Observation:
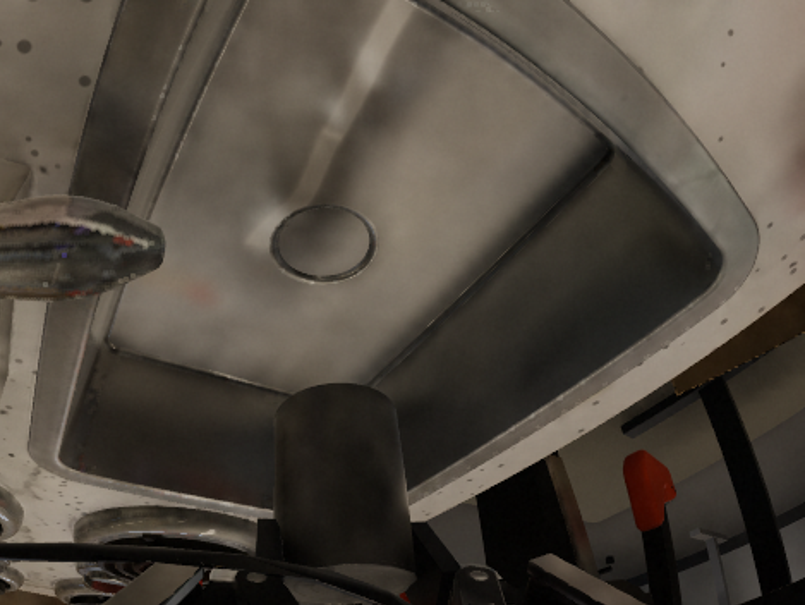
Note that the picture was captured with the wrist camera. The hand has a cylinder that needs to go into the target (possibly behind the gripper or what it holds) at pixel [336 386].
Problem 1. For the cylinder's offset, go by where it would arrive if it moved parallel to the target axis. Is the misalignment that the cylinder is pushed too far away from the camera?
Yes

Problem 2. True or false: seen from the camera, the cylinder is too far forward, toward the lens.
False

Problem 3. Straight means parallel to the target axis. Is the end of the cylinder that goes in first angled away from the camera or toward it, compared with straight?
away

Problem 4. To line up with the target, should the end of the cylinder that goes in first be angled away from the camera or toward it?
toward

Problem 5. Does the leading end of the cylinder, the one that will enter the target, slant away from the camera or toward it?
away

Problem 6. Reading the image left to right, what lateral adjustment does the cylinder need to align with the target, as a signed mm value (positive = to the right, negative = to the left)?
+1 mm

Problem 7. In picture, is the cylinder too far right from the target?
No
